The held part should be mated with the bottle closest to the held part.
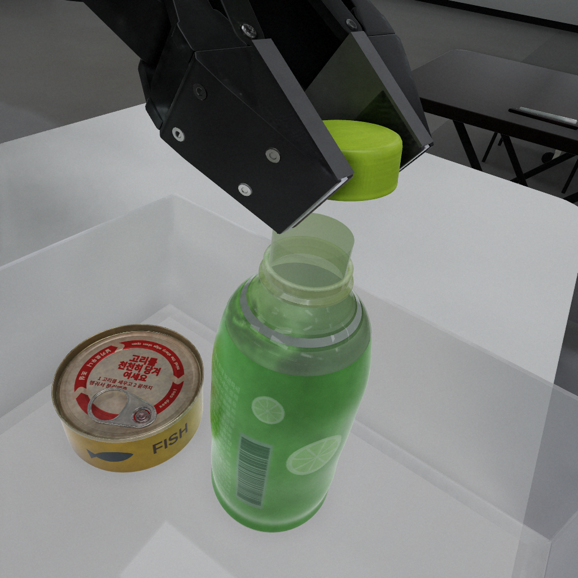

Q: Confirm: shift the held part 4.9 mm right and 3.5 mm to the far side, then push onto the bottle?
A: Not yet. That move goes the wrong way. Tilt the held part's upper end 6° right and 5° to the near side, pivoting on its bottom. Move the held part 4.9 mm left and 3.5 mm to the far side. Then push it straight on.
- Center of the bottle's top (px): [313, 234]
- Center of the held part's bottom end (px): [341, 179]
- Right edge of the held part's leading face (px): [397, 183]
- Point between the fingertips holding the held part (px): [356, 186]
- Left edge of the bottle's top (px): [272, 226]
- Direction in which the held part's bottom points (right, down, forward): [-0.02, 0.82, 0.57]
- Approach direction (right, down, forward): [-0.12, 0.76, 0.64]
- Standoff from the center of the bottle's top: 21.3 mm
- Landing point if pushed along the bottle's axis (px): [328, 243]
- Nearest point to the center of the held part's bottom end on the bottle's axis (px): [325, 170]
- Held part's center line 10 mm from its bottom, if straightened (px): [348, 143]
